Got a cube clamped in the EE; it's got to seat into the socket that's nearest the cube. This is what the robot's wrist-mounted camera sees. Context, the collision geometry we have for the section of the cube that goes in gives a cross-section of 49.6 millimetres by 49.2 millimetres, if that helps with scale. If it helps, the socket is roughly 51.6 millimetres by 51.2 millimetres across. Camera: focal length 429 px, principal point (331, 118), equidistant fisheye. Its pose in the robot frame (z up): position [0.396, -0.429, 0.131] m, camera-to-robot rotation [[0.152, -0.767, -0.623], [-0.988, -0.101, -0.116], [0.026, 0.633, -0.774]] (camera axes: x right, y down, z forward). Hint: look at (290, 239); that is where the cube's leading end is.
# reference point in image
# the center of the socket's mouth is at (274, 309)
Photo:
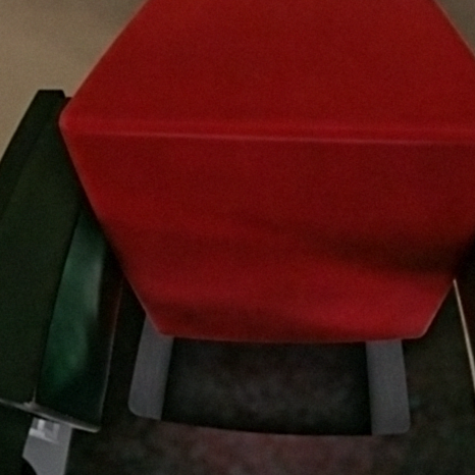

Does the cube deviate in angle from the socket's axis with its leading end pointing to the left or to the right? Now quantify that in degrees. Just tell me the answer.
right, 5.1°
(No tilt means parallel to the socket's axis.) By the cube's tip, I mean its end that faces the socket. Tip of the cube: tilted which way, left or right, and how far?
5.1° to the right
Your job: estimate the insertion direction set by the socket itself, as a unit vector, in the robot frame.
[-1.00, 0.00, 0.00]
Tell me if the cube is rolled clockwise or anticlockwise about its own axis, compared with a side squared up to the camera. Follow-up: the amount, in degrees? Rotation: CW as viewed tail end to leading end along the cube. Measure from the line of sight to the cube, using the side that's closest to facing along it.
clockwise, 0.7°
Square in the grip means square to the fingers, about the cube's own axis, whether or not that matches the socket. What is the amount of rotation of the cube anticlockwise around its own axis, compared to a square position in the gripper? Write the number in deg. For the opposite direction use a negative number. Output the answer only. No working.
-0.9
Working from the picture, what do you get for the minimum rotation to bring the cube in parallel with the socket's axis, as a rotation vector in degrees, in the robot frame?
[0, -3, -5]
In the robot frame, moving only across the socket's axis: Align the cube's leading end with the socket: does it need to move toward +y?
yes
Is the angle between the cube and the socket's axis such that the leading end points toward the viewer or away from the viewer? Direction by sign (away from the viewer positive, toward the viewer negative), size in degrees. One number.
-2.3
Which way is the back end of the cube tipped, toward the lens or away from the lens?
Away from the lens
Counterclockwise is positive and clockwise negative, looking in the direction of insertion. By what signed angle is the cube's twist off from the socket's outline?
+1.8°
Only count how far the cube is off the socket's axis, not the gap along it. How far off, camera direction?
14.5 mm too far from the camera.
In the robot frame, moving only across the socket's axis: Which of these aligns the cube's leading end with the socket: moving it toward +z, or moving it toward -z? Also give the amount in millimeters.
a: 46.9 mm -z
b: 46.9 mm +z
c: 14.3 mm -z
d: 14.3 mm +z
d
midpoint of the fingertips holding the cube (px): (289, 118)
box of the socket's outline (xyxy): [126, 198, 411, 432]
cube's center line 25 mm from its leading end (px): (290, 151)
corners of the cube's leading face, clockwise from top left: (196, 159), (386, 162), (424, 340), (156, 338)
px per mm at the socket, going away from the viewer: 4.4
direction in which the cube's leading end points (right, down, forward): [-0.07, 0.80, 0.60]
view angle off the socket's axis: 25.1°
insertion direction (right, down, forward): [-0.15, 0.77, 0.62]
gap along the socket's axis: 4.9 mm
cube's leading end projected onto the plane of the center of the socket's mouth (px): (288, 251)
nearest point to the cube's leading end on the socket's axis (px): (276, 298)
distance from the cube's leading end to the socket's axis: 14.5 mm
